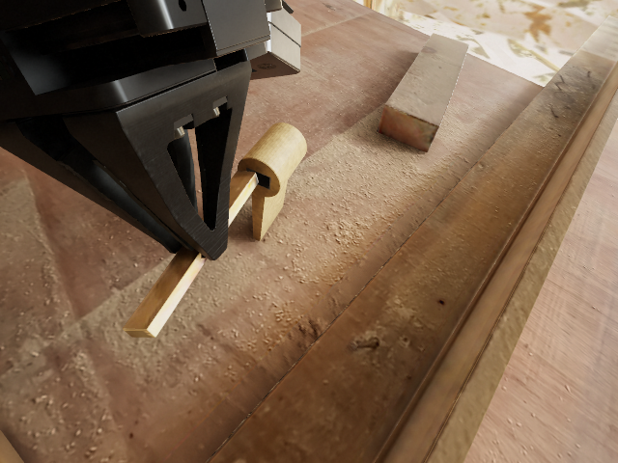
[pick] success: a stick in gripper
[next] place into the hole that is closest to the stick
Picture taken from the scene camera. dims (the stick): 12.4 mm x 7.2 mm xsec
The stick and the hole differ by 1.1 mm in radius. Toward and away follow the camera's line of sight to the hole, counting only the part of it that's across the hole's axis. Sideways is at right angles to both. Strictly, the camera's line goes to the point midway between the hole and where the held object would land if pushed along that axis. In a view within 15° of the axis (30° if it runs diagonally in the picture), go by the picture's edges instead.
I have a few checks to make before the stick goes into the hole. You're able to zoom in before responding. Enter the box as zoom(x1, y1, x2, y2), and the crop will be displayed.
zoom(200, 130, 300, 230)
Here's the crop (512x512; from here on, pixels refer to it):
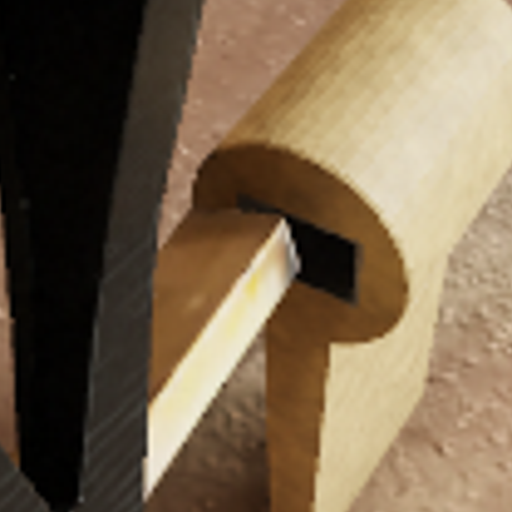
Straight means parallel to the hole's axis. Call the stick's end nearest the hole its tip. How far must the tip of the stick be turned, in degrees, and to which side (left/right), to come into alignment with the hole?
3 degrees, right
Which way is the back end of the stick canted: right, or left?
It's canted right.
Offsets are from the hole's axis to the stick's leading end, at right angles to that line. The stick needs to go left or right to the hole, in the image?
Right
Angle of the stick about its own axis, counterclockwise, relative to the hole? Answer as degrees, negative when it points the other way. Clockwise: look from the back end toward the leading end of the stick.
19
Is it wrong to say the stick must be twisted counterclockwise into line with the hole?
Yes
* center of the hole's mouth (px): (298, 250)
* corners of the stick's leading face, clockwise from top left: (190, 204), (287, 211), (305, 263), (210, 255)
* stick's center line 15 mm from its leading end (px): (188, 320)
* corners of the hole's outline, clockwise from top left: (241, 195), (357, 244), (353, 303), (241, 256)
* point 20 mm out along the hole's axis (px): (208, 364)
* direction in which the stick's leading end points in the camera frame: [0.31, -0.72, 0.62]
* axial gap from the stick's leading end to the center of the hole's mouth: 2.7 mm
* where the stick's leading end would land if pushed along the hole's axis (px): (259, 219)
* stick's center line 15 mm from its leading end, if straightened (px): (178, 319)
